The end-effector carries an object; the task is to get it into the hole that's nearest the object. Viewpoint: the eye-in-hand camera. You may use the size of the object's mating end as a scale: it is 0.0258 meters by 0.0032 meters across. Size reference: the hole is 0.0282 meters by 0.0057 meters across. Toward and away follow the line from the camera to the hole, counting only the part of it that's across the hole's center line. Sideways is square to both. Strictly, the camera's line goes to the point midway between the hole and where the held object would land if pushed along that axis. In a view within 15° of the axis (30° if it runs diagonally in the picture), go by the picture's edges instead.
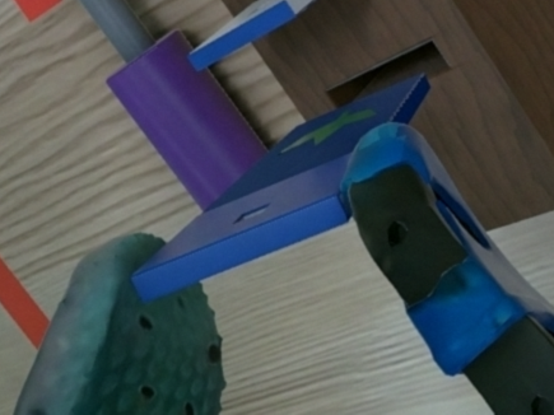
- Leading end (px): [362, 107]
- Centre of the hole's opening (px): [383, 80]
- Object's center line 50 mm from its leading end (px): [294, 184]
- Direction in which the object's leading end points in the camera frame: [0.17, -0.15, 0.97]
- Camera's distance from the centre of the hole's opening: 20.0 cm
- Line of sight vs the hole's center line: 40°
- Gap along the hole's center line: 13.4 mm
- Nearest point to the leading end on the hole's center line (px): [351, 115]
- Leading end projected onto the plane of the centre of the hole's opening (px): [394, 72]
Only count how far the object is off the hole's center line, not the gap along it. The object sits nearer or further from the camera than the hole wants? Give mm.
Nearer, 3.3 mm.
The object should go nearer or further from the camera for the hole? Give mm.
Further, 3.3 mm.
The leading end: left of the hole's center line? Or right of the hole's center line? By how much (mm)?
Right, 0.5 mm
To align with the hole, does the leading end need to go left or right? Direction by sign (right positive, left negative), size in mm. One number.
-0.5
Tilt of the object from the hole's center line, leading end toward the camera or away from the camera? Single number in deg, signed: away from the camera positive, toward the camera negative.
26
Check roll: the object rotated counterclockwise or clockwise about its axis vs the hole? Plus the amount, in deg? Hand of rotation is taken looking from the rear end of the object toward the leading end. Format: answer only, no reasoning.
Clockwise, 6°
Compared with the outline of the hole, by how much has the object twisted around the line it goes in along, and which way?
Clockwise, 6°.
